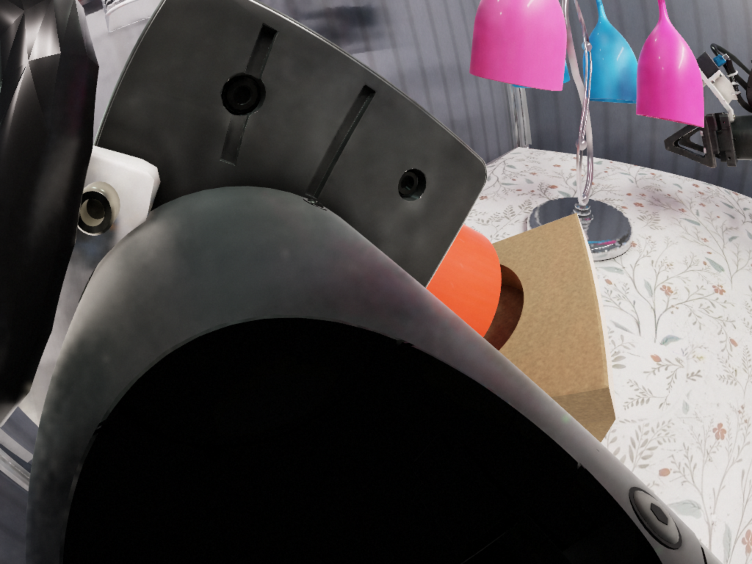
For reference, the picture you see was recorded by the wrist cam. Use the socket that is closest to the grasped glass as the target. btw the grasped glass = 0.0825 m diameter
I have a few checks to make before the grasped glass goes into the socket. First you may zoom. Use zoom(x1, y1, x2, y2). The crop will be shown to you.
zoom(340, 220, 570, 450)
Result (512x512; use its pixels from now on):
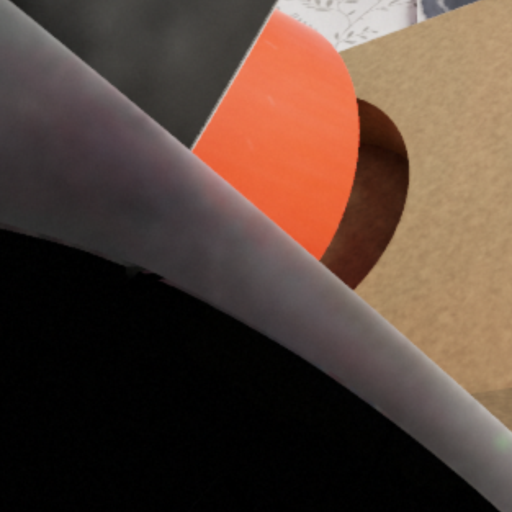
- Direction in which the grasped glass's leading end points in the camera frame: [0.83, 0.31, 0.46]
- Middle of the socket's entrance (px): (258, 212)
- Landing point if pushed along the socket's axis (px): (260, 210)
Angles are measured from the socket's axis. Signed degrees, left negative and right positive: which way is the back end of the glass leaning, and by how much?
-22°
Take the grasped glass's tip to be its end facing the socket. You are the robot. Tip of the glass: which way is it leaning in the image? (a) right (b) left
a
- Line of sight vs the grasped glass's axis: 51 degrees
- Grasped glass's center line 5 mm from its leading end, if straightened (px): (218, 159)
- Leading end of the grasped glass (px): (229, 172)
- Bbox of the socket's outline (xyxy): [128, 94, 409, 355]
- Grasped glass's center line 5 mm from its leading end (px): (214, 166)
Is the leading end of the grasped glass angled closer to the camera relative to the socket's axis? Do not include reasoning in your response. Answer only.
No
